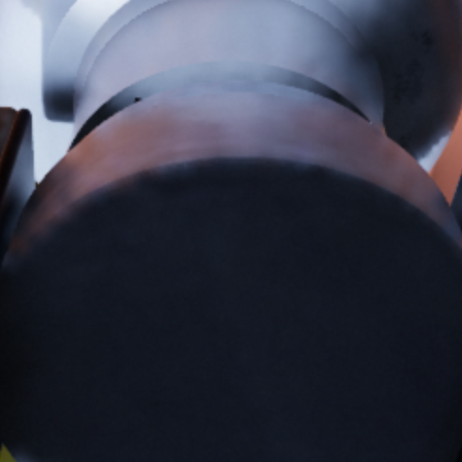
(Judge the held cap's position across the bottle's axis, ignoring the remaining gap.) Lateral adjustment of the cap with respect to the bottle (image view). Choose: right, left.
Left
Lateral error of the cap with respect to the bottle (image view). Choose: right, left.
Right
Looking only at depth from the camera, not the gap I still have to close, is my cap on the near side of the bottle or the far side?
It's on the far side.
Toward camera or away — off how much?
2.2 mm away from the camera.
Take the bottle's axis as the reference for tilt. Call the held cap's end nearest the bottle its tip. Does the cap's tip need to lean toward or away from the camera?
It needs to lean toward the camera.
